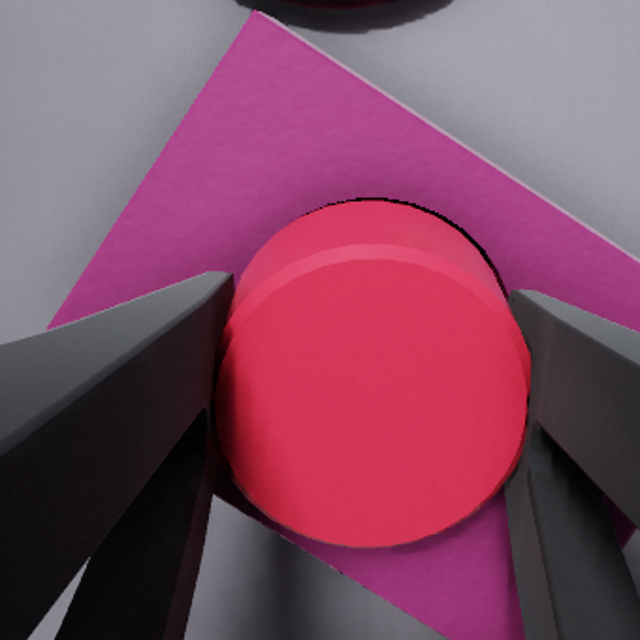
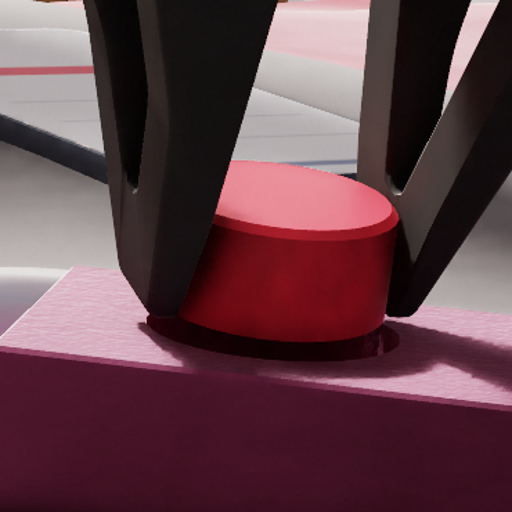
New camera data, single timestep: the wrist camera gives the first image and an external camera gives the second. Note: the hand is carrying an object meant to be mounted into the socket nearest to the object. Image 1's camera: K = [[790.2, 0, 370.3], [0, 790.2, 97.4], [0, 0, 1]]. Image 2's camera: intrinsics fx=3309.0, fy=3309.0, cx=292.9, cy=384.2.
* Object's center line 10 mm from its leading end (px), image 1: (370, 384)
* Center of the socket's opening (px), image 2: (273, 329)
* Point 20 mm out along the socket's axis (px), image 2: (286, 172)
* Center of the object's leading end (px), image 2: (266, 300)
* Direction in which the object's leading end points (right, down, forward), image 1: [-0.03, -0.16, 0.99]
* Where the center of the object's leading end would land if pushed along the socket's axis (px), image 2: (264, 325)
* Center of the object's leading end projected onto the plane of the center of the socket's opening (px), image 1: (367, 325)
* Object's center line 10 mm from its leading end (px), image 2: (276, 225)
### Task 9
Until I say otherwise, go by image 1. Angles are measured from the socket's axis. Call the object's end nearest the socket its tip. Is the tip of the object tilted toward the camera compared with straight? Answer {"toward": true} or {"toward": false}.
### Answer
{"toward": true}
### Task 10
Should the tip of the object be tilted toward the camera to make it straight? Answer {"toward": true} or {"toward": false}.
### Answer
{"toward": false}
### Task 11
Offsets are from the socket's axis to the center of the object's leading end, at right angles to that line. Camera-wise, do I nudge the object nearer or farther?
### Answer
farther
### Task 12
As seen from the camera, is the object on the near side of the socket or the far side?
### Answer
near
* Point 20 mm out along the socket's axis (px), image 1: (378, 424)
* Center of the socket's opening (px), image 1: (371, 339)
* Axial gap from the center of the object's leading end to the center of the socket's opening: 3.3 mm
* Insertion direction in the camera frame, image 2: [-0.08, 0.96, 0.25]
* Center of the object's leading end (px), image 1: (368, 335)
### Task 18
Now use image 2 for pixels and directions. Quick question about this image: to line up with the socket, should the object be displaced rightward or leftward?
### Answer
It should be displaced rightward.
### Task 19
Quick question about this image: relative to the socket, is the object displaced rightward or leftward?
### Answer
It's displaced leftward.
